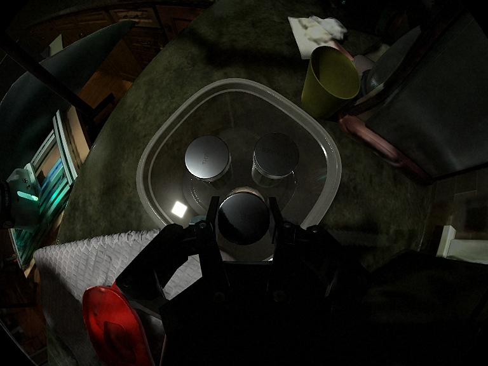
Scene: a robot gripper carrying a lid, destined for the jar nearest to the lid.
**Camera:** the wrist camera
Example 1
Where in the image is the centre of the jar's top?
[244, 206]
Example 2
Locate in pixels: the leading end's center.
[243, 217]
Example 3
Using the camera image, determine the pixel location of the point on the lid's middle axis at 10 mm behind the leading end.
[243, 218]
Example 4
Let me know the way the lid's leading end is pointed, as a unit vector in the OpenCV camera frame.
[0.01, 0.04, 1.00]
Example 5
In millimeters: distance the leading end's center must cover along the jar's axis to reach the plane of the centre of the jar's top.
Unclear from nearly end-on: about 0 to 8 mm. A side view would help.
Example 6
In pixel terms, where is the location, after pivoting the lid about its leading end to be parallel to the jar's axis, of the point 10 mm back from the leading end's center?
[243, 217]
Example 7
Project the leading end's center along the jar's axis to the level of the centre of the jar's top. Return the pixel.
[243, 217]
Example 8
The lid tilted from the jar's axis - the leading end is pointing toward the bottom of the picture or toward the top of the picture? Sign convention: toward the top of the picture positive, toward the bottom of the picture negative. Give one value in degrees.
7
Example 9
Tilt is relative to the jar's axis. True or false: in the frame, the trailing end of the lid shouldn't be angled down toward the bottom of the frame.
True
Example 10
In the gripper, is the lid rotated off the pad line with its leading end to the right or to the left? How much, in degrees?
3 deg right
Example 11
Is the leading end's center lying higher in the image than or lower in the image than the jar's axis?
lower
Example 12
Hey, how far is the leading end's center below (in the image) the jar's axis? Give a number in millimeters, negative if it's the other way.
9.0
